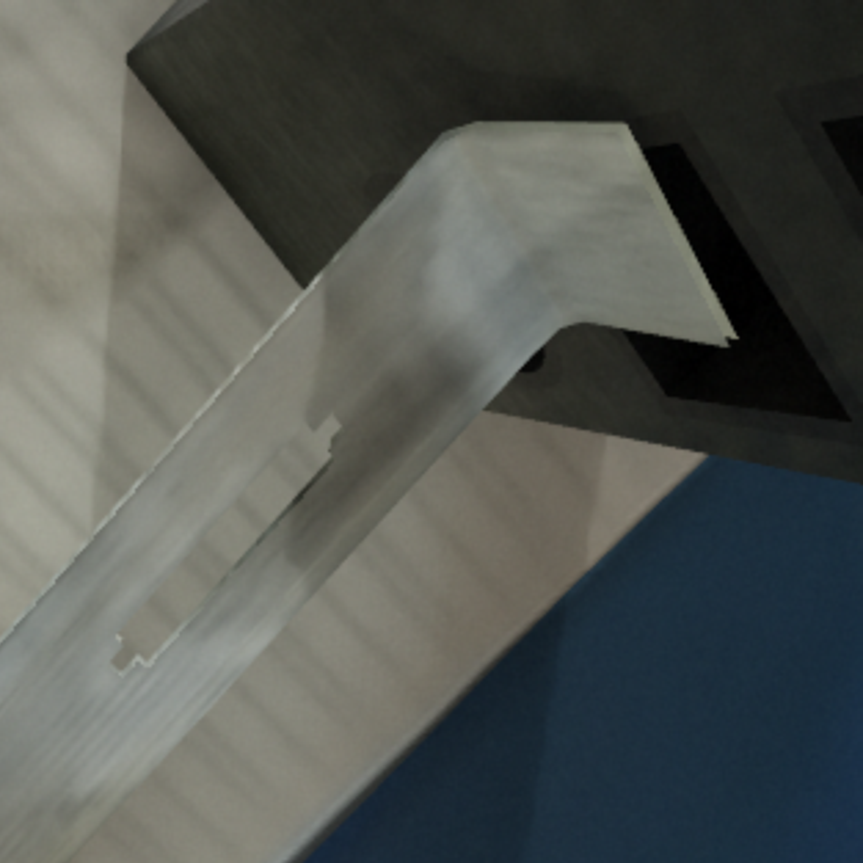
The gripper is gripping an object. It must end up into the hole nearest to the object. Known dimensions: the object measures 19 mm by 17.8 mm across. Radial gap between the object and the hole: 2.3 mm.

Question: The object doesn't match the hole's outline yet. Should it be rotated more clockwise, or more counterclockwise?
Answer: It should be rotated more counterclockwise.

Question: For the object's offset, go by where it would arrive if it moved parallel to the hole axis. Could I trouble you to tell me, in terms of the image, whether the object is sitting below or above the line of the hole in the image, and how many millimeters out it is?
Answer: Above, 7.1 mm

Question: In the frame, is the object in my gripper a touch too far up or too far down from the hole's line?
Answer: up

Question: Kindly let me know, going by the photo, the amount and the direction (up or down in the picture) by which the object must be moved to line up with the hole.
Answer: Down, 7.1 mm

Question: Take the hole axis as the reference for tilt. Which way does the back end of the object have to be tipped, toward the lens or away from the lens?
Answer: Away from the lens

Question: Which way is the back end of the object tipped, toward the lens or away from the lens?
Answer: Toward the lens

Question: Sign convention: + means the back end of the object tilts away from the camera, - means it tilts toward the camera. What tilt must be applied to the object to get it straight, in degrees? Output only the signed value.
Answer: +3

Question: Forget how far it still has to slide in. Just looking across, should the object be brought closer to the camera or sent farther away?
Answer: farther away

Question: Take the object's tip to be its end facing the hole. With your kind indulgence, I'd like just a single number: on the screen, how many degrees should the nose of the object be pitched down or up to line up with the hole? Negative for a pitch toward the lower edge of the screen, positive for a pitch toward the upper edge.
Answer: -4°
